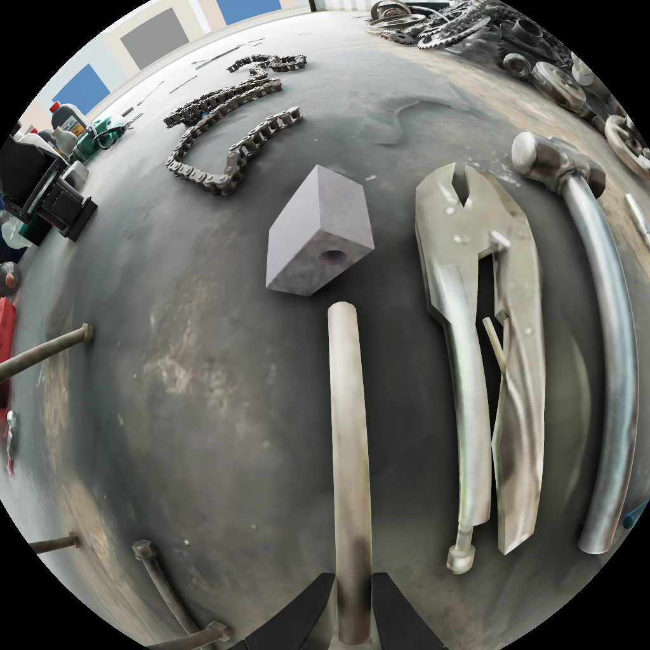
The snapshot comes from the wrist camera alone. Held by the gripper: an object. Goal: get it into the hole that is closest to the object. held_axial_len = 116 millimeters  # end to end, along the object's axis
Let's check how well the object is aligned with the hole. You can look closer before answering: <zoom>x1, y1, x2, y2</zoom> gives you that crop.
<zoom>220, 200, 470, 450</zoom>
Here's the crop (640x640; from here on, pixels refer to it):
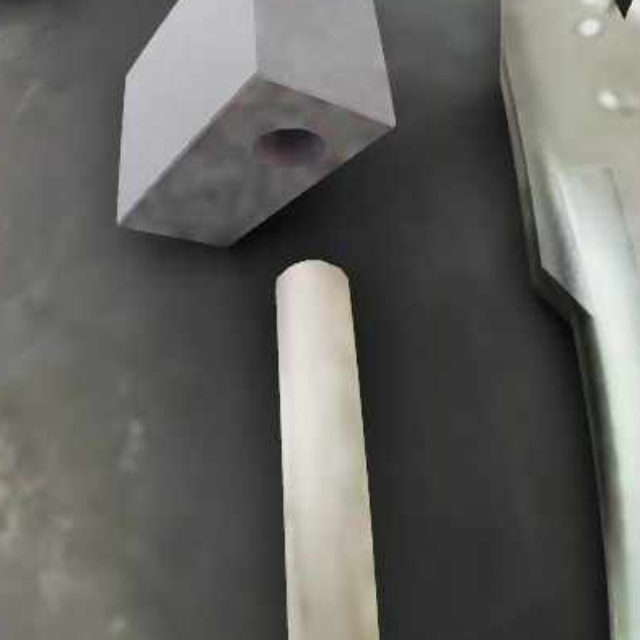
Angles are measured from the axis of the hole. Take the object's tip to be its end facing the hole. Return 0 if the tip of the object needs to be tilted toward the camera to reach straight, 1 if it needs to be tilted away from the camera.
0
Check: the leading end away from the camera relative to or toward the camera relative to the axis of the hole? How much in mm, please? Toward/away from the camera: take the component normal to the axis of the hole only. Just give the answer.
Away, 2.5 mm
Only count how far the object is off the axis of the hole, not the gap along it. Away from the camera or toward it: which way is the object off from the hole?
away
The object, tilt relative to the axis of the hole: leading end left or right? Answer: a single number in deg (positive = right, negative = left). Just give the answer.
0
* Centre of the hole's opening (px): (288, 149)
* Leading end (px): (311, 276)
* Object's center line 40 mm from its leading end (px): (329, 567)
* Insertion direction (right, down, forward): [-0.05, -0.95, 0.29]
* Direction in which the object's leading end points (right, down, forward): [-0.03, -0.86, 0.51]
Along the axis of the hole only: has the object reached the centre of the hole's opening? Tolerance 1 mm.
No
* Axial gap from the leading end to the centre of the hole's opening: 19.5 mm
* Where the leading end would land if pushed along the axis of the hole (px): (301, 157)
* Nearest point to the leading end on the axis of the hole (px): (297, 270)
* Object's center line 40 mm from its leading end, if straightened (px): (330, 569)
